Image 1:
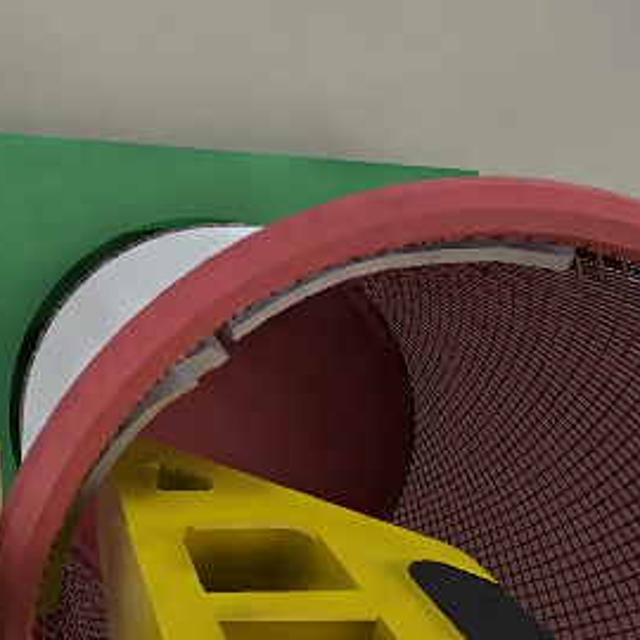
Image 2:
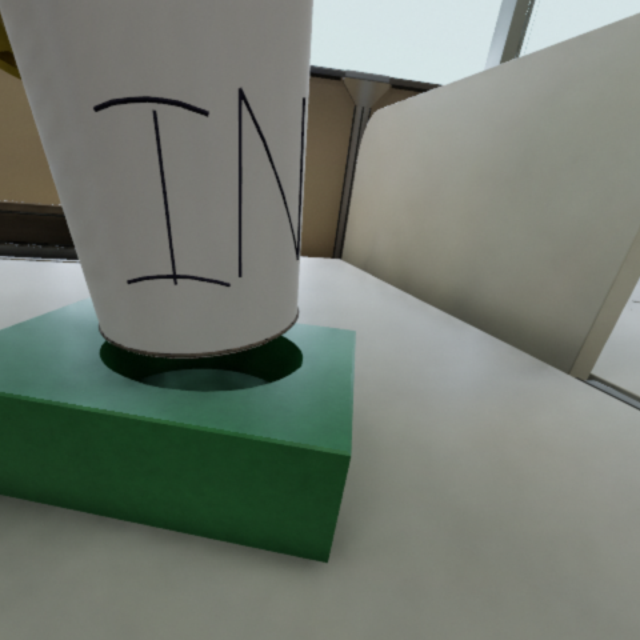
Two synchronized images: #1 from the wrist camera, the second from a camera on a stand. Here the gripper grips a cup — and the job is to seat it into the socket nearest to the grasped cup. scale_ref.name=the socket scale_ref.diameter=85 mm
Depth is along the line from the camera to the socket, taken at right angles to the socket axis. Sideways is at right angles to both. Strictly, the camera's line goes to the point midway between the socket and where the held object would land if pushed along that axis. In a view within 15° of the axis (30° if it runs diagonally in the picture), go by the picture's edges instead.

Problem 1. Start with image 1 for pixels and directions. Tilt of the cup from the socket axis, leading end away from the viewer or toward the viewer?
away
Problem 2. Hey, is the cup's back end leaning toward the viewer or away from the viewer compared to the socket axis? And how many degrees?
toward, 1.7°
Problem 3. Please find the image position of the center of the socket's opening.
[203, 412]
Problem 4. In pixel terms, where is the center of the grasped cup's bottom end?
[217, 421]
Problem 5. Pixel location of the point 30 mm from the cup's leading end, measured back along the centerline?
[262, 467]
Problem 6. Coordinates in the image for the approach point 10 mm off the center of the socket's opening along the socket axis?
[218, 418]
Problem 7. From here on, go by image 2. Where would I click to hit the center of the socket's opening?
[205, 348]
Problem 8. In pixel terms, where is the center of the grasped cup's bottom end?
[201, 316]
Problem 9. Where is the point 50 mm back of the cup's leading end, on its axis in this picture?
[184, 173]
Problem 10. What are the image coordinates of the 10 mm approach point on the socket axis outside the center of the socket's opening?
[205, 325]
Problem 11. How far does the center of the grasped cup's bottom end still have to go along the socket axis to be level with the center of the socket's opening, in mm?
13.5 mm
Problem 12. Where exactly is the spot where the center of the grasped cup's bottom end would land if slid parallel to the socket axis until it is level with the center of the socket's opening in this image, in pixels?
[202, 348]
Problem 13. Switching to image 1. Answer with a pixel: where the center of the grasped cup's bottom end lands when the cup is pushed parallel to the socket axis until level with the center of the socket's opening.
[197, 412]
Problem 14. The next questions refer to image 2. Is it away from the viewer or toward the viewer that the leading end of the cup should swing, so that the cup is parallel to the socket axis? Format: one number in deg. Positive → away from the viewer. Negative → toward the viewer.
-5.3
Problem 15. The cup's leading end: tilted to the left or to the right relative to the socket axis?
right
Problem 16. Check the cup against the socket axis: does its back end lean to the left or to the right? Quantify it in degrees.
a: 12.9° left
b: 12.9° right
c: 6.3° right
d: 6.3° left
d
